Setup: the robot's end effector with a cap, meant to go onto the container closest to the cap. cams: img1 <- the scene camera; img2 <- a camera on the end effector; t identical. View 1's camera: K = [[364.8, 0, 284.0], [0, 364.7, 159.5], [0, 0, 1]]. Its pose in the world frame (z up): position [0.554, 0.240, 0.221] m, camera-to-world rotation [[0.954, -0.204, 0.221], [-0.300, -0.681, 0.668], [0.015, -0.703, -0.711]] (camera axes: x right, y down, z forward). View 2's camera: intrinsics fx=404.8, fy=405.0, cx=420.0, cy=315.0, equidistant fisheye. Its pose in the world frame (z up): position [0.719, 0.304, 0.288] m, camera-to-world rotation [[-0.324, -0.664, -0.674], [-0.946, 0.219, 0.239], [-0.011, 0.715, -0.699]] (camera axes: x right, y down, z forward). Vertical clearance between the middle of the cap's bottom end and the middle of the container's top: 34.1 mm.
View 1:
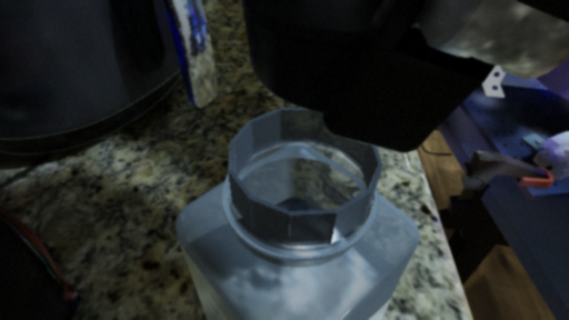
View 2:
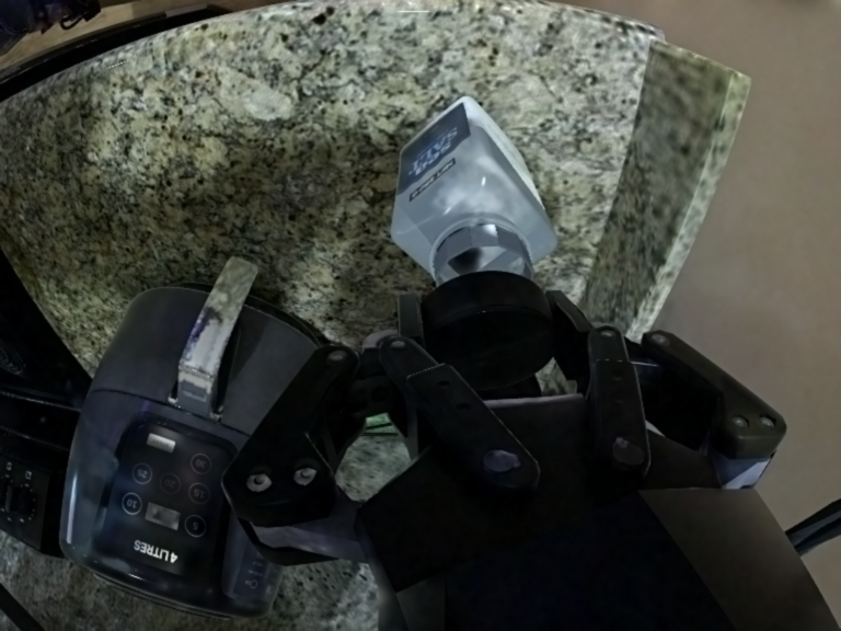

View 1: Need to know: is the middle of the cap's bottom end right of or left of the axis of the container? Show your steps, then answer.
Leading end at (354, 47), container at (303, 153)
Gap along the axis ≈ 34.1 mm
Pushed straight on, it lands at (339, 142)
Its miss has a component of 33.8 px right
Scale that way ≈ 3.08 px/mm
Offset = 33.8 / 3.08 = 11.0 mm
=> Right
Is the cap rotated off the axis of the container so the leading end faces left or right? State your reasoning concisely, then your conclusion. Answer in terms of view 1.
Leading end at (354, 47)
10 mm back along its center line: (357, 11)
If it were straight, that would be at (361, 10)
The difference has a component of 3.8 px left
At about 4.13 px/mm, that's 3.8 / 4.13 = 0.9 mm
Its rear end leans asin(0.9 / 10) = 5° that way, so its leading end points right
=> Right
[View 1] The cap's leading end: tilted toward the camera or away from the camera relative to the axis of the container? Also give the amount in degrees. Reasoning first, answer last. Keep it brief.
Leading end at (354, 47)
10 mm back along its center line: (357, 11)
If it were straight, that would be at (361, 10)
The difference has a component of 1.1 px toward the camera
At about 1.7 px/mm, that's 1.1 / 1.7 = 0.6 mm
Its rear end leans asin(0.6 / 10) = 3° that way, so its leading end points away from the camera
=> Away, 3°
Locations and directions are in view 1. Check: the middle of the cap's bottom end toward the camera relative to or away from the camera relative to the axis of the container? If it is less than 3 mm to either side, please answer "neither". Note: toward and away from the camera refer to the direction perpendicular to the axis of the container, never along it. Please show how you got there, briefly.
View 1: leading end at (354, 47), container at (303, 153)
View 2: leading end at (483, 317), container at (485, 284)
Let g be the gap along the axis, d the offset away from view 1's camera, and s the offset to the right in view 1
s ≈ 11.0 mm
In view 1 it looks 29.0 mm out along the axis: 0.72 g + 0.69 d - 0.05 s = 29.0
In view 2 it looks -2.9 mm across the axis (right is positive): -0.94 d + 0.35 s = -2.9
Solving: g = 34.2 mm, d = 7.2 mm
=> Away
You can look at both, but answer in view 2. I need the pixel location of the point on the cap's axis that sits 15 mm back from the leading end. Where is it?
(488, 348)
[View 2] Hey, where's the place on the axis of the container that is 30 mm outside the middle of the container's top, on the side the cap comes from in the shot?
(492, 329)
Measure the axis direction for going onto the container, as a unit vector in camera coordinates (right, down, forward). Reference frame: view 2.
[0.01, -0.72, 0.70]
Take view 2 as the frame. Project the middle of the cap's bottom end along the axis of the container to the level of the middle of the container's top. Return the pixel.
(475, 265)
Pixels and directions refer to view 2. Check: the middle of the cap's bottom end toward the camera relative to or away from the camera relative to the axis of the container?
Toward
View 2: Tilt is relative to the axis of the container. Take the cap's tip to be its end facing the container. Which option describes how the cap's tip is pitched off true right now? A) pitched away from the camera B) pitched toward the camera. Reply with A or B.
B
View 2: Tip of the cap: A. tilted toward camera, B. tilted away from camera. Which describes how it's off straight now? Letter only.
A
